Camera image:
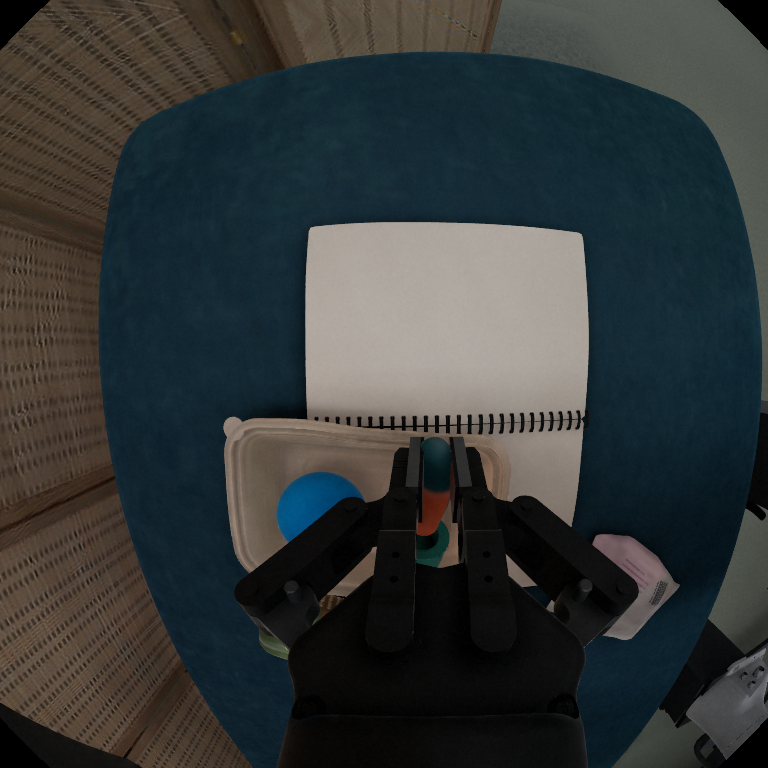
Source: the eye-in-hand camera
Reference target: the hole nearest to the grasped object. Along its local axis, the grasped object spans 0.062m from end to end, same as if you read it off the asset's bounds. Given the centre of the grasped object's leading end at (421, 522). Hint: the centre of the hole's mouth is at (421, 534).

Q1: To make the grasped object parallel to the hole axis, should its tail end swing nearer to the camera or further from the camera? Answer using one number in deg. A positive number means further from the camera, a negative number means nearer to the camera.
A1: -4

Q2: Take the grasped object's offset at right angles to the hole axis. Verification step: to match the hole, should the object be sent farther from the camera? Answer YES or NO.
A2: YES

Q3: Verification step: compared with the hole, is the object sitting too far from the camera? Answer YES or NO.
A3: NO

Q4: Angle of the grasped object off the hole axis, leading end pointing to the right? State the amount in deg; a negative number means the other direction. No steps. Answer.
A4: -1
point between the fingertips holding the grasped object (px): (436, 460)
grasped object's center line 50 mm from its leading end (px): (440, 460)
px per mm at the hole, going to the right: 1.7
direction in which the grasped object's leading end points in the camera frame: [-0.10, 0.84, 0.53]
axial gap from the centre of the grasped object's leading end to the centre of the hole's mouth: 16.0 mm
